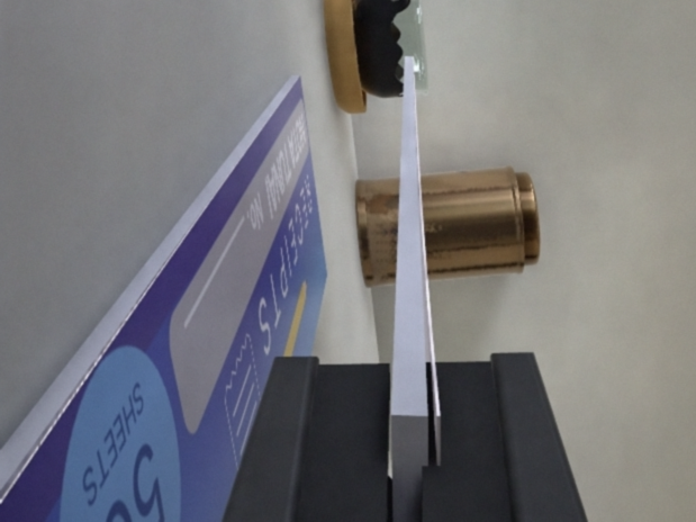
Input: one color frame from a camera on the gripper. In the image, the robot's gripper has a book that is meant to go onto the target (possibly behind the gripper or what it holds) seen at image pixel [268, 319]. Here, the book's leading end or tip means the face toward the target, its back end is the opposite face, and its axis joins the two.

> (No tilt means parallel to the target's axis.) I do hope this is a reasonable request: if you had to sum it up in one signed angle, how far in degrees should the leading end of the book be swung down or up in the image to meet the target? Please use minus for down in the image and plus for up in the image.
-4.8°
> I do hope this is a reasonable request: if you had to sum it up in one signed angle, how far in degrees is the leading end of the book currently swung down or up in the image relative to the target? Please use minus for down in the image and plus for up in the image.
+4.8°
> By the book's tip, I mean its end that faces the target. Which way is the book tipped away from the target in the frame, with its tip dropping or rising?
rising
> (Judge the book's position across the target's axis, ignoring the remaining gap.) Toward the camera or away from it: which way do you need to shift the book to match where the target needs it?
Away
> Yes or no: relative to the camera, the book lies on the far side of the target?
No
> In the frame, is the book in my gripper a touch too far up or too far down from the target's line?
up
